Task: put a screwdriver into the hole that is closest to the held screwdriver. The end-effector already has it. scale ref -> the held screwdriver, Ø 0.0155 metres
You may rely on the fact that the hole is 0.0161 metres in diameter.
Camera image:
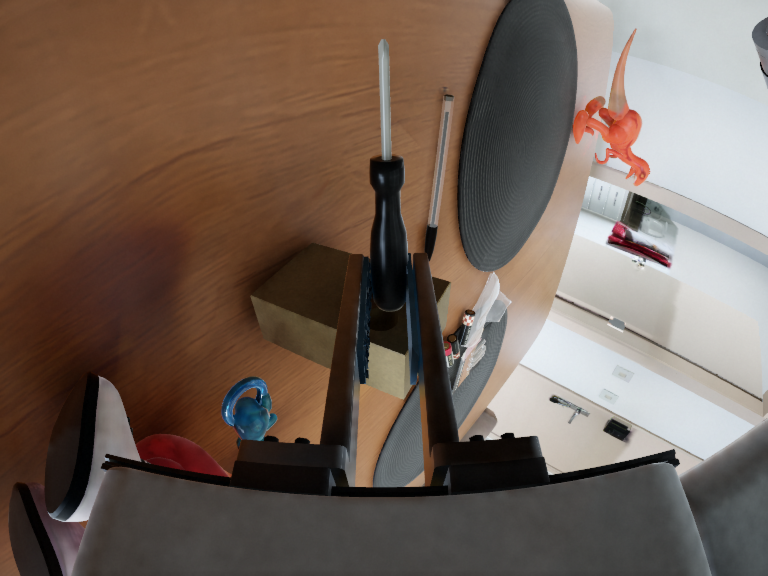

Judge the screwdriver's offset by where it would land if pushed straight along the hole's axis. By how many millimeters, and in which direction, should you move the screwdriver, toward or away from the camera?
2 mm away from the camera
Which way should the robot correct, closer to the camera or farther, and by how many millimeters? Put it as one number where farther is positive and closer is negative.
+2 mm
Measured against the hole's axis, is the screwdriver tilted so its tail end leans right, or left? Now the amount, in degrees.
0°
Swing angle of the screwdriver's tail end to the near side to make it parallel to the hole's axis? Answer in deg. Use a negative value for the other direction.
3
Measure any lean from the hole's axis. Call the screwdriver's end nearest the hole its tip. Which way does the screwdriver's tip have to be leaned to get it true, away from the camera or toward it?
Away
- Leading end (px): [390, 305]
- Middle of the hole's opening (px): [381, 318]
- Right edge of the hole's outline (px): [398, 318]
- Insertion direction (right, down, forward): [0.02, 0.78, 0.63]
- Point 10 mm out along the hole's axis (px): [380, 302]
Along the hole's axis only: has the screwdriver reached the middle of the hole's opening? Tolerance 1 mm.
No
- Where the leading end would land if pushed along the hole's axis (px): [390, 321]
